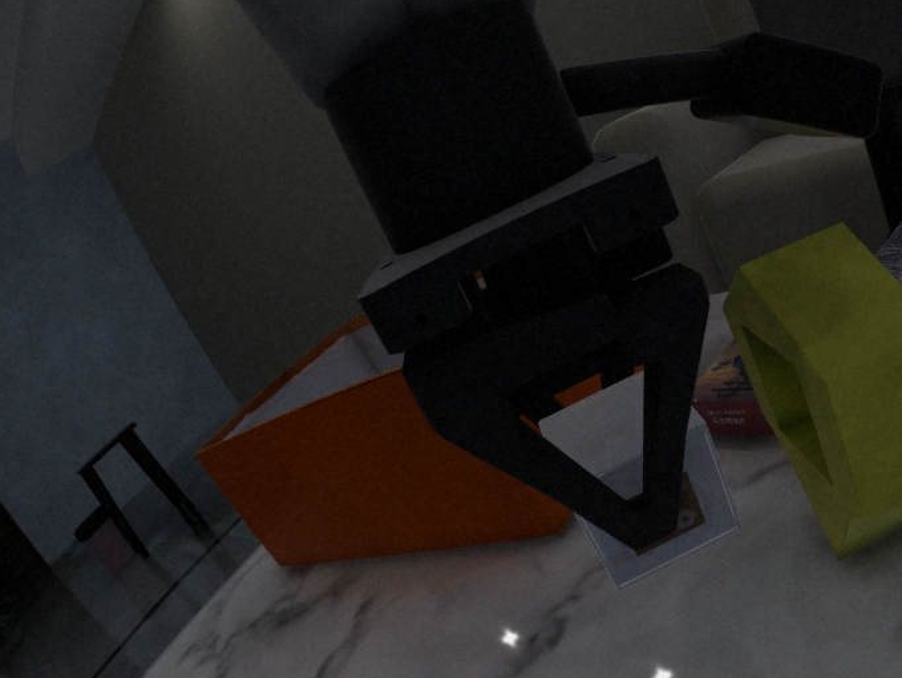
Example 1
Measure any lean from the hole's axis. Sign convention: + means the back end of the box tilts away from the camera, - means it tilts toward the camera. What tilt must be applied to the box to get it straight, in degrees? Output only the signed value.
+4

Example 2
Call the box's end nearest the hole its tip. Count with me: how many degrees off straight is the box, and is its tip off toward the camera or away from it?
4 degrees, away from the camera.

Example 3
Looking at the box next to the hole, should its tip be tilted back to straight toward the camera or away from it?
Its tip should be tilted back toward the camera.
